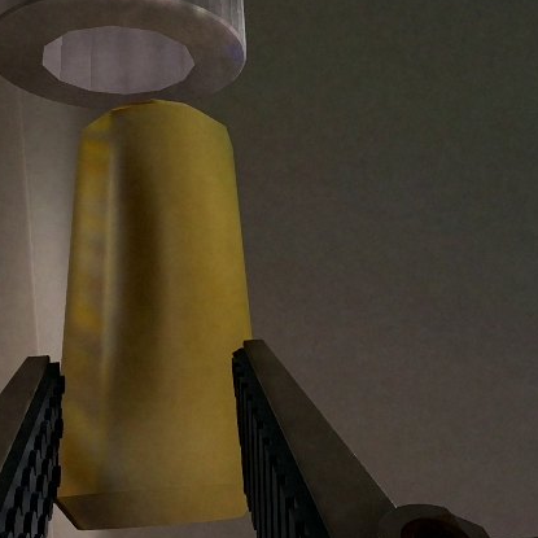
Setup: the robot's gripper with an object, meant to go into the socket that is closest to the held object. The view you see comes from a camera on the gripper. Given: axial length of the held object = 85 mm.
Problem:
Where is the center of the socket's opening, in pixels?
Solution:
(119, 64)
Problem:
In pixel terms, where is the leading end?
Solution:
(155, 133)
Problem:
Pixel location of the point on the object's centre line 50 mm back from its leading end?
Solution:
(158, 326)
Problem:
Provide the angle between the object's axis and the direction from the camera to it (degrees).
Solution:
56°
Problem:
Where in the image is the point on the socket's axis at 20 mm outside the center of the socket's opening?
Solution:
(118, 134)
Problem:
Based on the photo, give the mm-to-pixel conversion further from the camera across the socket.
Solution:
1.7
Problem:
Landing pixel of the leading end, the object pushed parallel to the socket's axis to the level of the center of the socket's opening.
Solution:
(154, 65)
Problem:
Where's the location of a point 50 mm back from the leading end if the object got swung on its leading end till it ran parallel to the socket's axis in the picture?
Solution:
(157, 334)
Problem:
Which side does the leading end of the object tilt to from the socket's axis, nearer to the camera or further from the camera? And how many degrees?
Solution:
Further, 15°
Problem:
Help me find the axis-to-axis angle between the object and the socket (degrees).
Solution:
15°
